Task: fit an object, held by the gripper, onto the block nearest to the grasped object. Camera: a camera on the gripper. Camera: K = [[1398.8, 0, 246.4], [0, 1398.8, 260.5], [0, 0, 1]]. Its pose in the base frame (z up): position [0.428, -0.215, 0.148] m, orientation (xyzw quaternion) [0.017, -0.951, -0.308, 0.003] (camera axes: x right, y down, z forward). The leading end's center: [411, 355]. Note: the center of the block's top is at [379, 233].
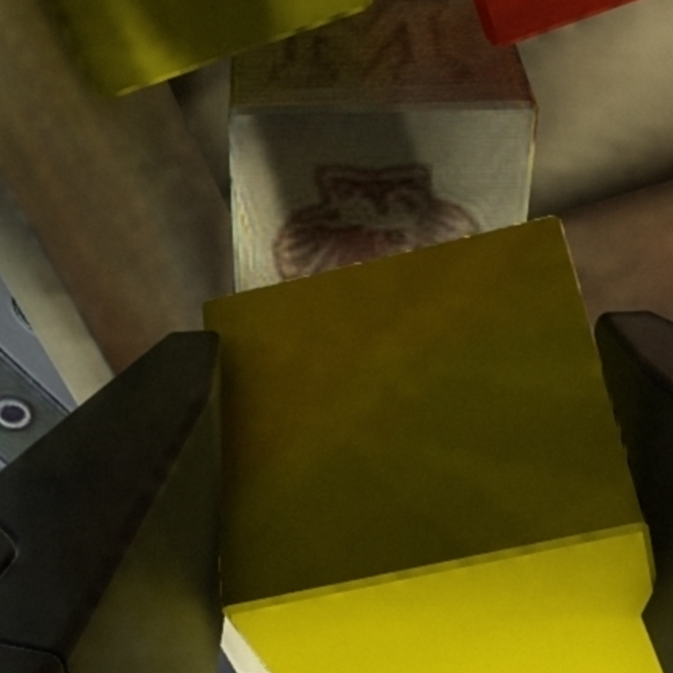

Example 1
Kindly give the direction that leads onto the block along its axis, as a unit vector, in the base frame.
[0.00, 0.00, -1.00]
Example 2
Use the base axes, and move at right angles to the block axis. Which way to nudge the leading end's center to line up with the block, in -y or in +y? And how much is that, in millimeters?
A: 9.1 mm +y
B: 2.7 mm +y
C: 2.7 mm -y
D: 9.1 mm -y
B
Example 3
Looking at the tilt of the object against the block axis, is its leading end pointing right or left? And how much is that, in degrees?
Left, 2°
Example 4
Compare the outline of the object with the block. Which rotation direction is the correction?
Clockwise
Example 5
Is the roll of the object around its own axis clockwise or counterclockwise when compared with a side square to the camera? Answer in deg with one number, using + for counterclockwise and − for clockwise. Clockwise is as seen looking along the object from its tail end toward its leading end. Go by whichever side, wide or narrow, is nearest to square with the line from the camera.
6
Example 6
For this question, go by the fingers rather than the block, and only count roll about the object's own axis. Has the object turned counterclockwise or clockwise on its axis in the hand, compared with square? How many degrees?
Counterclockwise, 14°
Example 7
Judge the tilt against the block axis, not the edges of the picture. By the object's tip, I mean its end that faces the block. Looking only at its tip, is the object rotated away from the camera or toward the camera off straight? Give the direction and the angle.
Toward the camera, 15°
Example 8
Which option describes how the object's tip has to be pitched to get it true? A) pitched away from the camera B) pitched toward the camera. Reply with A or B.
A
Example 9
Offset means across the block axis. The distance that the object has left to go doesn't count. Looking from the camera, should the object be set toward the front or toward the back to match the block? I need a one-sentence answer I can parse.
It should be set toward the back.
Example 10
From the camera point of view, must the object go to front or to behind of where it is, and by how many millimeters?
To behind, 2.5 mm
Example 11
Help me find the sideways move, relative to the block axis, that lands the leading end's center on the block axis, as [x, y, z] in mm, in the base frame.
[0.9, 2.7, 0.0]
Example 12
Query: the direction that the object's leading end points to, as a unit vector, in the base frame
[0.09, -0.25, -0.96]
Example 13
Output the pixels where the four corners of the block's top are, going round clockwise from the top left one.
[225, 109], [541, 101], [516, 343], [236, 349]
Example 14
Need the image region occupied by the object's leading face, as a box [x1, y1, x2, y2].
[198, 209, 596, 470]
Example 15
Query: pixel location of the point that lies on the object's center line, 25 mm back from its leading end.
[460, 626]
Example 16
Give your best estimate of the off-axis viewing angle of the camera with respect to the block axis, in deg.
35°
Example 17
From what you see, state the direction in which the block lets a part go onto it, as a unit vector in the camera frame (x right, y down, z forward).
[0.01, -0.59, 0.81]
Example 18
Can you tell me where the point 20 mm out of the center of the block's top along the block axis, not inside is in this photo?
[395, 361]
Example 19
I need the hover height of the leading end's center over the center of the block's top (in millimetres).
22.3 mm
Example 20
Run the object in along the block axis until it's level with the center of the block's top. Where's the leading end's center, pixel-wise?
[391, 211]
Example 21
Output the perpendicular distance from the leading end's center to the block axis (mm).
2.9 mm
